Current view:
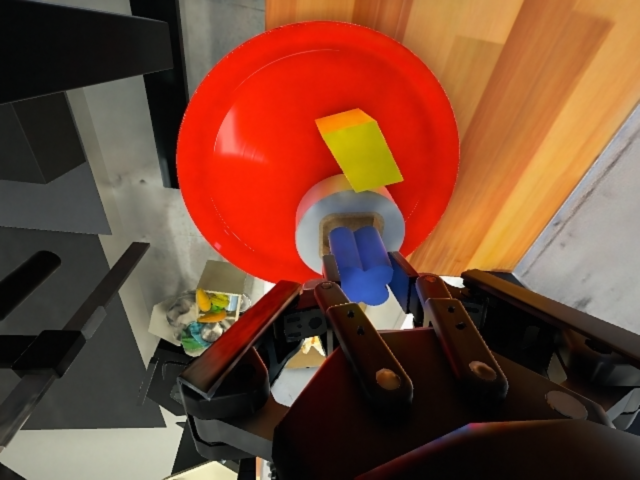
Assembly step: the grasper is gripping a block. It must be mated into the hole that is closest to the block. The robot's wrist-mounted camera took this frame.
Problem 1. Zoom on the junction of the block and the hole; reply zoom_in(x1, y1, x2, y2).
zoom_in(270, 180, 410, 320)
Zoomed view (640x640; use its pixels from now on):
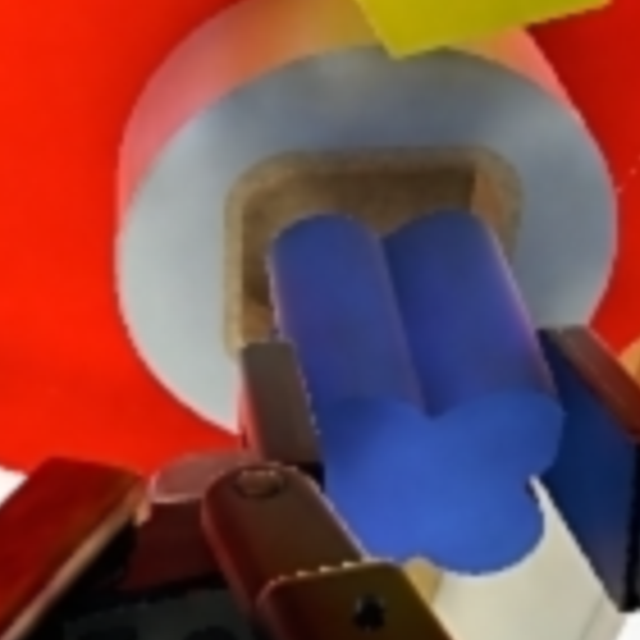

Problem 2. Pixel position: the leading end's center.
(377, 304)

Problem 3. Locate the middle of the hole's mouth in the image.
(368, 273)

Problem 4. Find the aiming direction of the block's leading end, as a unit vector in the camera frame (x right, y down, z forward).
[-0.06, -0.61, 0.79]

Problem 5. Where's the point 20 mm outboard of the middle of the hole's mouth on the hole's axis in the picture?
(390, 356)

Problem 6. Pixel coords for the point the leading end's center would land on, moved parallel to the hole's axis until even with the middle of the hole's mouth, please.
(374, 291)

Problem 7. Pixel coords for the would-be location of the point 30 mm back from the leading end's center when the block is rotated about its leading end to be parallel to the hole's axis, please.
(412, 438)

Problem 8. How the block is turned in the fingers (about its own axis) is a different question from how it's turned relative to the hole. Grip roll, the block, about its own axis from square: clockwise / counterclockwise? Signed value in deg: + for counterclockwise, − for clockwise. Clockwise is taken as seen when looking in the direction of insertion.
-2

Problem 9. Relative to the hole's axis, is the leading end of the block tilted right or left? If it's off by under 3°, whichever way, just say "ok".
ok

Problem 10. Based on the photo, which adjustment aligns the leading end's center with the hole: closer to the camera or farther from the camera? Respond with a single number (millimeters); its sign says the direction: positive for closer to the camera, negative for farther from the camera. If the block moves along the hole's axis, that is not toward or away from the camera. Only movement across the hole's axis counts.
3.7

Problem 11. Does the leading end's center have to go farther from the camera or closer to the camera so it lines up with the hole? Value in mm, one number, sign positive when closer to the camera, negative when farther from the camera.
3.7
